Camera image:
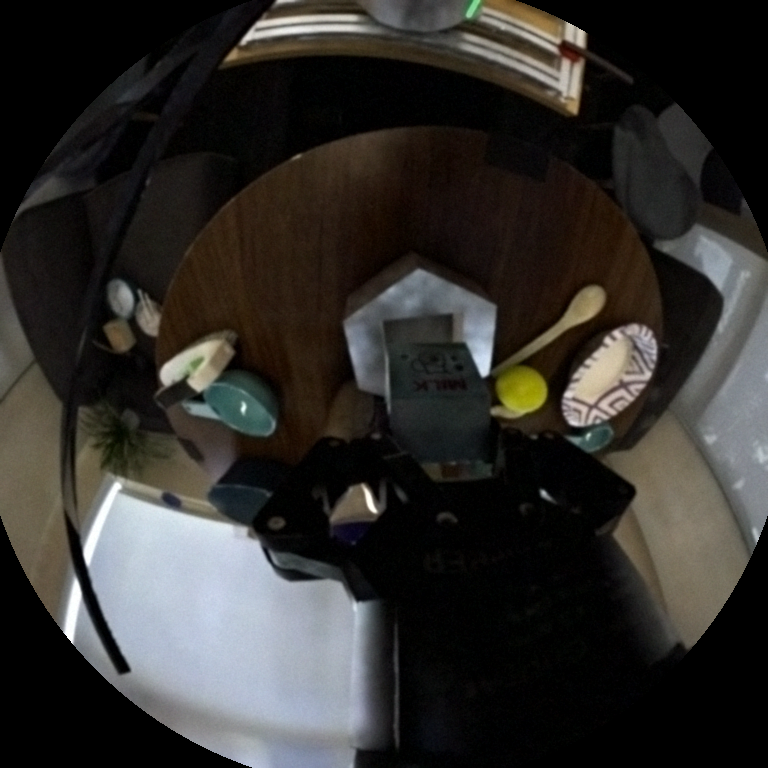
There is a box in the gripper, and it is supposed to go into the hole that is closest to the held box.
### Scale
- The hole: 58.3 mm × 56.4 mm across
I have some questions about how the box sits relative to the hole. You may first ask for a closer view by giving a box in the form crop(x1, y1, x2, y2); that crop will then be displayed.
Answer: crop(230, 260, 490, 520)
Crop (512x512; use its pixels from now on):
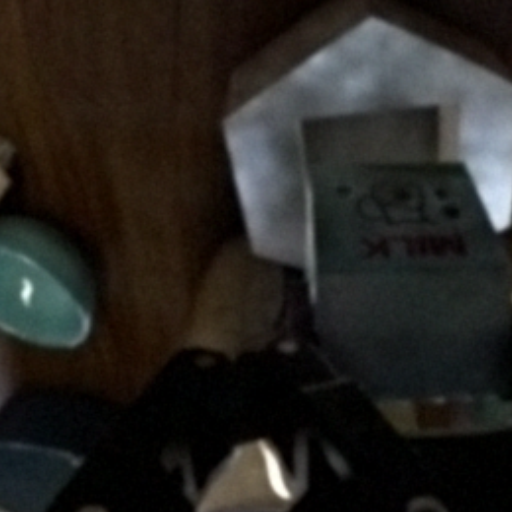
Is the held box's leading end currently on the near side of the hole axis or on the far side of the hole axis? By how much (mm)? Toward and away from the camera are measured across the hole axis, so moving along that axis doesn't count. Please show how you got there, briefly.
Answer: Leading end at (381, 220), hole at (382, 177)
Gap along the axis ≈ 18.6 mm
Pushed straight in, it lands at (374, 189)
Its miss has a component of 10.1 px to the far side
Scale that way ≈ 2.17 px/mm
Offset = 10.1 / 2.17 = 4.7 mm
Answer: 4.7 mm to the far side
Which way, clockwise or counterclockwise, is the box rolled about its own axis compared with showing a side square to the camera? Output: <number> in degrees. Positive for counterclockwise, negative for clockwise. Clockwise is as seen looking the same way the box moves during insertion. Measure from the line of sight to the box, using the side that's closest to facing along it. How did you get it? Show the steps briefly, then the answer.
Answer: Across its leading end, its midline runs from (306, 221) to (452, 219)
Square to the camera, that would run from (309, 236) to (453, 204)
So it's rolled about 15° clockwise
Answer: -15
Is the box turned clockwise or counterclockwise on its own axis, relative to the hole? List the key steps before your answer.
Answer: Across its leading end, its midline runs from (306, 221) to (452, 219)
Matched to the hole, that would run from (307, 228) to (453, 212)
So it's rolled about 7° clockwise
Answer: Clockwise
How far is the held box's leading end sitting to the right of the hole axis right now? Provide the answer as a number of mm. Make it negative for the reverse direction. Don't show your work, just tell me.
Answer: -4.0
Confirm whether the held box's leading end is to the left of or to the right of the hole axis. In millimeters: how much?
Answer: 4.0 mm left
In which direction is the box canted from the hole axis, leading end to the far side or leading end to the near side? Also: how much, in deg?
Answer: 1° to the far side
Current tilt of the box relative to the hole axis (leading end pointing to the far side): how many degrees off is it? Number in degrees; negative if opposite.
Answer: 1
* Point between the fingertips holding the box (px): (391, 306)
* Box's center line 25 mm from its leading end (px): (391, 269)
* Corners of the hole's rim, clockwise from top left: (294, 119), (460, 102), (454, 227), (312, 243)
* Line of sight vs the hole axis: 35°
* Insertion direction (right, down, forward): [-0.03, -0.66, 0.75]
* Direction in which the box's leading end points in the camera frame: [-0.03, -0.65, 0.76]
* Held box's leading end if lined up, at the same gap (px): (389, 207)
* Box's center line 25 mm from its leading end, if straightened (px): (392, 270)
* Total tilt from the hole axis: 1°
